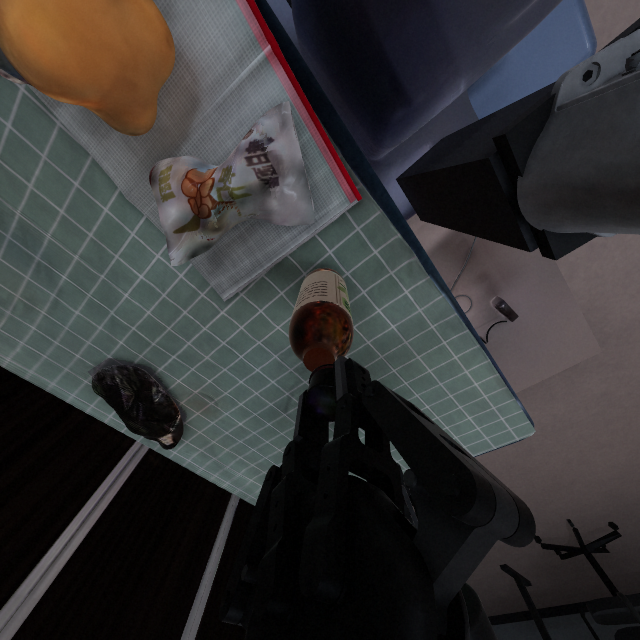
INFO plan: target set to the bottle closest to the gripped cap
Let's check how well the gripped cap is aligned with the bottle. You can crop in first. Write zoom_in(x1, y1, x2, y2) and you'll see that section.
zoom_in(290, 320, 390, 420)
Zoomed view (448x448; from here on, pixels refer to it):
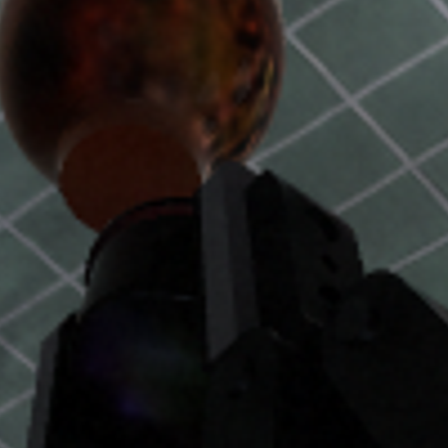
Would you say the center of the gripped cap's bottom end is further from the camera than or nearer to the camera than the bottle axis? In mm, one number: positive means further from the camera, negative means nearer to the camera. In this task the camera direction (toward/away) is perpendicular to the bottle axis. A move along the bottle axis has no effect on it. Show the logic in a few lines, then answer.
Leading end at (189, 286), bottle at (130, 184)
Gap along the axis ≈ 28.7 mm
Pushed straight on, it lands at (188, 174)
Its miss has a component of 11.8 px nearer to the camera
Scale that way ≈ 4.36 px/mm
Offset = 11.8 / 4.36 = 2.7 mm
Final answer: -2.7
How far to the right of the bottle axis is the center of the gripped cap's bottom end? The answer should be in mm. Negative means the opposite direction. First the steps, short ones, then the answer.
Leading end at (189, 286), bottle at (130, 184)
Gap along the axis ≈ 28.7 mm
Pushed straight on, it lands at (188, 174)
Its miss has a component of 57.8 px to the right
Scale that way ≈ 5.45 px/mm
Offset = 57.8 / 5.45 = 10.6 mm
Final answer: 10.6
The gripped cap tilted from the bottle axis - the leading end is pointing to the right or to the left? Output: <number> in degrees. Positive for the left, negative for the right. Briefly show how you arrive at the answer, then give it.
Leading end at (189, 286)
20 mm back along its center line: (171, 374)
If it were straight, that would be at (191, 386)
The difference has a component of 20.3 px to the left
At about 7.07 px/mm, that's 20.3 / 7.07 = 2.9 mm
Its back end leans asin(2.9 / 20) = 8° that way, so its leading end points to the right
Final answer: -8
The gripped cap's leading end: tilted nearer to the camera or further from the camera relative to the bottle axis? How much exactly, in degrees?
Further, 6 deg
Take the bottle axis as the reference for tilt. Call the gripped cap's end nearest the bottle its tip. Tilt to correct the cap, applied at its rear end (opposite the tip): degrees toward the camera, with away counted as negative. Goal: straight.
-6°
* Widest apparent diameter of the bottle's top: 143 px
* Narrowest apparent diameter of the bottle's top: 113 px
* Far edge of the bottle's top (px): (129, 239)
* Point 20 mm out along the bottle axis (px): (125, 259)
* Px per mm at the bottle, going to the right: 5.4
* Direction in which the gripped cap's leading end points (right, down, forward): [0.18, -0.38, 0.91]
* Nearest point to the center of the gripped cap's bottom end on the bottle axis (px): (123, 296)
